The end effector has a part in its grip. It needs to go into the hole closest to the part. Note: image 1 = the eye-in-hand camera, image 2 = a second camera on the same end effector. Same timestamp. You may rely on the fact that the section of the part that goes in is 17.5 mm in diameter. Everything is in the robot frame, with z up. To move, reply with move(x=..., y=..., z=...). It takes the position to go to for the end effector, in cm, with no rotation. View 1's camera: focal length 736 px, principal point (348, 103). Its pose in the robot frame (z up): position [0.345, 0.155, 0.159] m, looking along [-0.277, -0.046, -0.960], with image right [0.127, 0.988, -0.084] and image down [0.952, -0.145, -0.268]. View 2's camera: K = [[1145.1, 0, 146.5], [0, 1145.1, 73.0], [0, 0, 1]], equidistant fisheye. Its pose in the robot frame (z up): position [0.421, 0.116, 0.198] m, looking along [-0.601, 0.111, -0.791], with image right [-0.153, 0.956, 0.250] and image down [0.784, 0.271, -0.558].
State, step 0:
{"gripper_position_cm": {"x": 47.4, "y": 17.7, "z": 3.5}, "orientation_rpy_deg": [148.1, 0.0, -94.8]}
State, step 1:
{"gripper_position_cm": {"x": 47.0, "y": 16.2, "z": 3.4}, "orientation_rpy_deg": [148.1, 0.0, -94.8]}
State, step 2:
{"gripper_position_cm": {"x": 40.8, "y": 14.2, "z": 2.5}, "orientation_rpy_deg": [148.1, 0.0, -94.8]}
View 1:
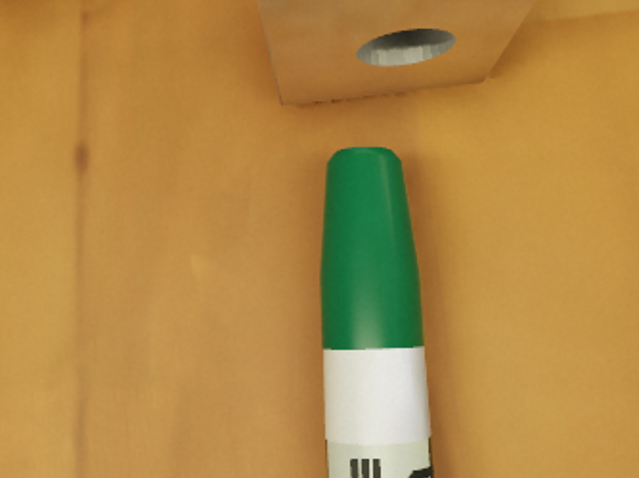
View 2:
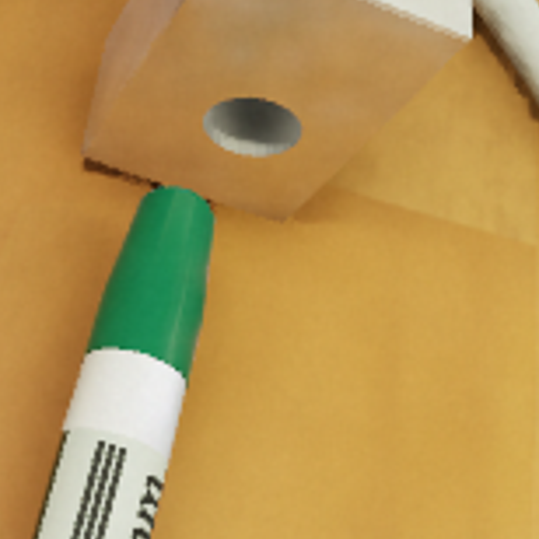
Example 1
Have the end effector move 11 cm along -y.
move(x=40.8, y=3.2, z=2.5)
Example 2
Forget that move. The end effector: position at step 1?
{"x": 47.0, "y": 16.2, "z": 3.4}
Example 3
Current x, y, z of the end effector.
{"x": 40.8, "y": 14.2, "z": 2.5}
